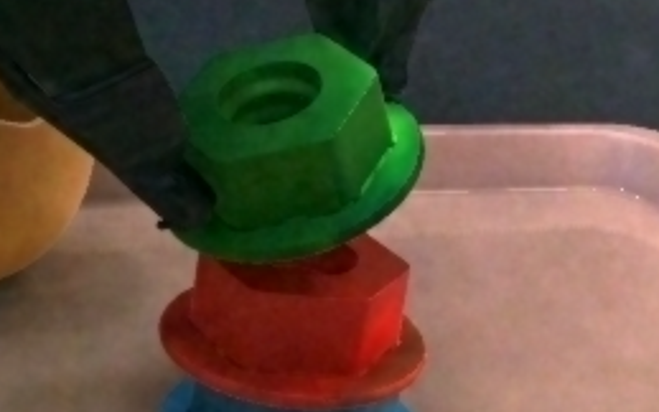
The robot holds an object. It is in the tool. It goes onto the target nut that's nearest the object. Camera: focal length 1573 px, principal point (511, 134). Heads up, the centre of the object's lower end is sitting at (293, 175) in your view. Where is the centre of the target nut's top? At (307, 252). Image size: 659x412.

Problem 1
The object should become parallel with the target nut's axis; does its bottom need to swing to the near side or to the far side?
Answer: near side
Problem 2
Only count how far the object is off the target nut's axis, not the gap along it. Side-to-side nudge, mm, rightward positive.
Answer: 3.2 mm
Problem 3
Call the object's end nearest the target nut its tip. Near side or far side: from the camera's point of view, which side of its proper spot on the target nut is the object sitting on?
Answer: Far side
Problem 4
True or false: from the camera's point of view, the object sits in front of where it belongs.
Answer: False
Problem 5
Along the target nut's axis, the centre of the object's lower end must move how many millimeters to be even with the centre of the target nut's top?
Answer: 8.4 mm
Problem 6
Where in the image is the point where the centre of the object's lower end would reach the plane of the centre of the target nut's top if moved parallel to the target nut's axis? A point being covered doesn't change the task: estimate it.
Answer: (284, 235)
